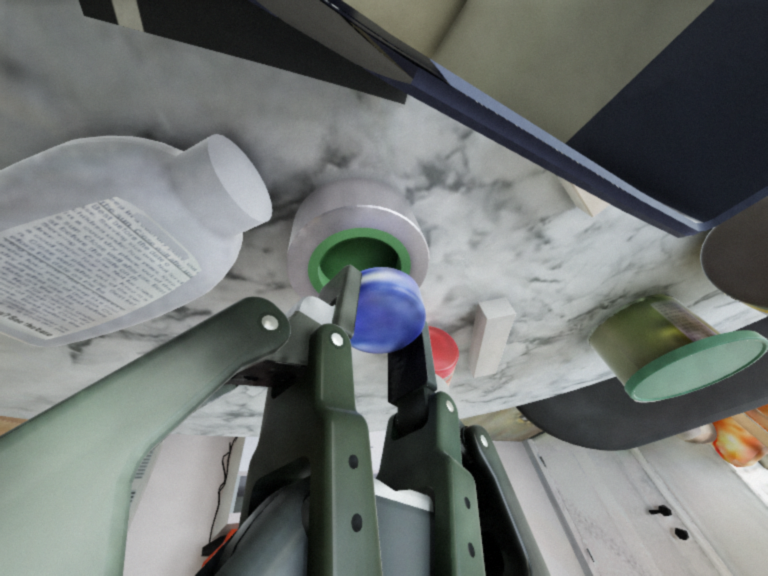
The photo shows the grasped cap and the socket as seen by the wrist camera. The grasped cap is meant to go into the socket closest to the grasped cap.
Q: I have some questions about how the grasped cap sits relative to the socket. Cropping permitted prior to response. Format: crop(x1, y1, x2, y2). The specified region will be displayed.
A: crop(230, 160, 440, 370)
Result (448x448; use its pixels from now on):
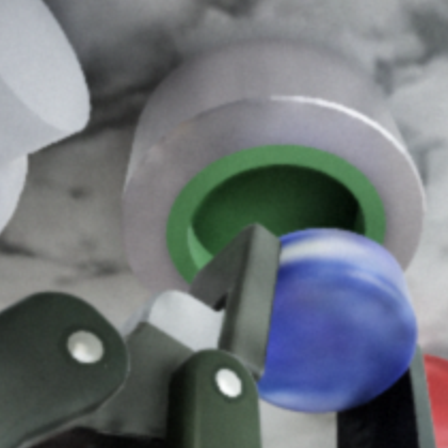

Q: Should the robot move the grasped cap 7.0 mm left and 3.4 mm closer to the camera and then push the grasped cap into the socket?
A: Not yet. Tilt the grasped cap's back end 4 degrees right and 9 degrees farther from the camera, pivoting on its leading end. Then make that move, and push it straight in.
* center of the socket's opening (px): [278, 239]
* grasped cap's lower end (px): [319, 302]
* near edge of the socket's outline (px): [265, 164]
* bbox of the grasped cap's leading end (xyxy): [231, 227, 407, 366]
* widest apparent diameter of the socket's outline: 178 px
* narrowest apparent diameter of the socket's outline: 135 px
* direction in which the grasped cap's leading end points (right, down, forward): [-0.06, -0.56, 0.83]
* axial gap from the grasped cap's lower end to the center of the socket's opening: 19.7 mm
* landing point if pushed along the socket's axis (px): [309, 245]
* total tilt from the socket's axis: 10 degrees
